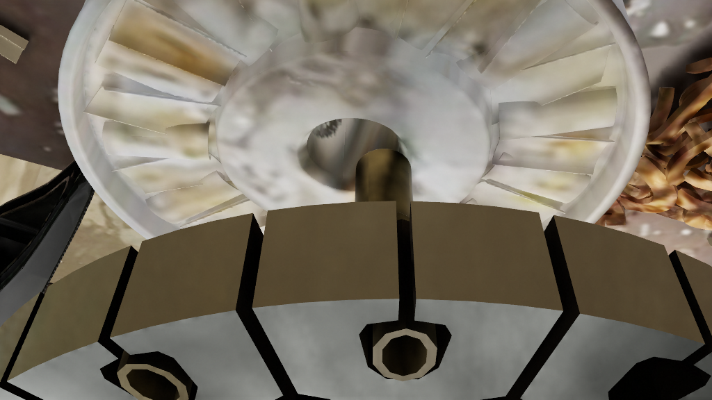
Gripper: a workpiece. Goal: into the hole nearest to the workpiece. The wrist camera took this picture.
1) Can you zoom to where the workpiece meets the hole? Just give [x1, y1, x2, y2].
[170, 30, 540, 400]
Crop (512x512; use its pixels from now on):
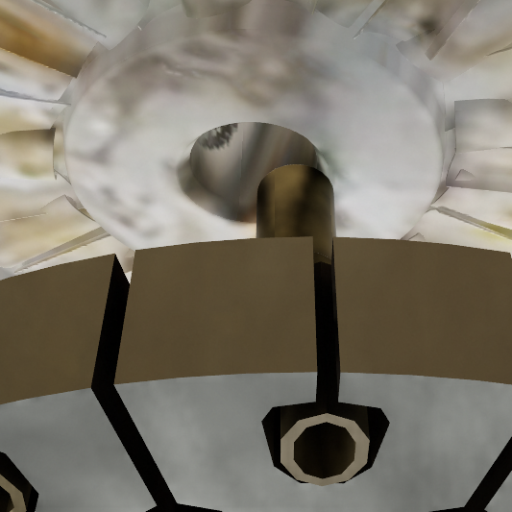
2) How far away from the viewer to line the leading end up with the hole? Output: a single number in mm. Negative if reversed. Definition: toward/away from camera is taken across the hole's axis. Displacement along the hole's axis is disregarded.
-3
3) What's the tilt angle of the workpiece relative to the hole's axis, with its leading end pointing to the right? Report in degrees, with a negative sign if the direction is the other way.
-1
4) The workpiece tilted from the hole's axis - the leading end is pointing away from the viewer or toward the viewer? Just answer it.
away
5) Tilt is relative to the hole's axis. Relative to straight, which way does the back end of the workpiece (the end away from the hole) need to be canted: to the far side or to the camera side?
Far side
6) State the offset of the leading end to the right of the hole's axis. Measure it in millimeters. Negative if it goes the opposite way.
7
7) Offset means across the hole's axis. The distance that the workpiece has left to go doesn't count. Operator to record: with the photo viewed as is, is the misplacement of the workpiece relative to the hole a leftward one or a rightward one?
Rightward
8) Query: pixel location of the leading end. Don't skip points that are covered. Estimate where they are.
x=295, y=193
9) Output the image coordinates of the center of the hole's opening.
x=253, y=176
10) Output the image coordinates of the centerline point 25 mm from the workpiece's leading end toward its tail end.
x=297, y=299
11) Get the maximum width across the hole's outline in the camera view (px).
147 px
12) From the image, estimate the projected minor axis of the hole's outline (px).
97 px
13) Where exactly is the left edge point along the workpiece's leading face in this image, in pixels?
x=257, y=192
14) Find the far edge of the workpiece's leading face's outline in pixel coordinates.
x=294, y=221
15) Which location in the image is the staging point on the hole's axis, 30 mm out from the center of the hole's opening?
x=246, y=324
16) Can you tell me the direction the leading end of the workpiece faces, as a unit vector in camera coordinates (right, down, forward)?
[0.02, -0.68, 0.73]
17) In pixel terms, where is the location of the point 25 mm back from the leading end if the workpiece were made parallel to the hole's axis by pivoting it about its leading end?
x=294, y=315
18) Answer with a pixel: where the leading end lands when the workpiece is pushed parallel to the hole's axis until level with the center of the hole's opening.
x=295, y=186
